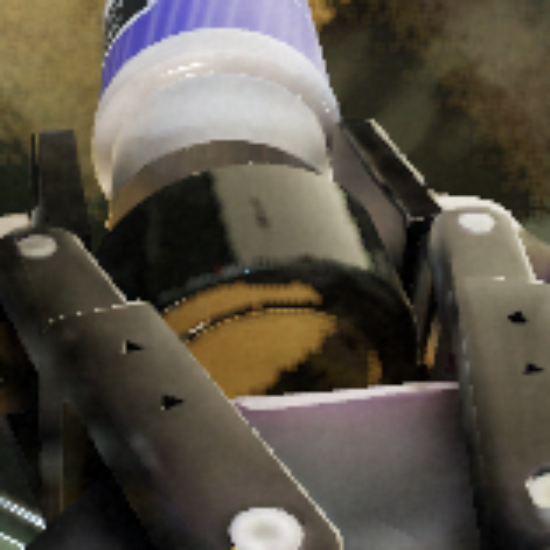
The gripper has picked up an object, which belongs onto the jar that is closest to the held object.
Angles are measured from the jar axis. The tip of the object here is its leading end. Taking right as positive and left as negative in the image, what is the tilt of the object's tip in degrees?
-7.2°
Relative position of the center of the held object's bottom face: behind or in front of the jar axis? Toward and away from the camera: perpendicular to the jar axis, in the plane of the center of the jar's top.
In front
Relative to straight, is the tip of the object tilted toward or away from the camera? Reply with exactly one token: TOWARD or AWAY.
AWAY
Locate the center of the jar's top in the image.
[224, 231]
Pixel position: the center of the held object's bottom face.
[235, 287]
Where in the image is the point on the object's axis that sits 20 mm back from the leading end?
[261, 388]
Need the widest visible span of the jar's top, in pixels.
232 px
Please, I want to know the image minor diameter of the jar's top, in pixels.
166 px
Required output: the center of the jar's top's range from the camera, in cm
16.5 cm
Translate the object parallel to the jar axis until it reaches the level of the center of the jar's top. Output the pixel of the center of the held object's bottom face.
[229, 201]
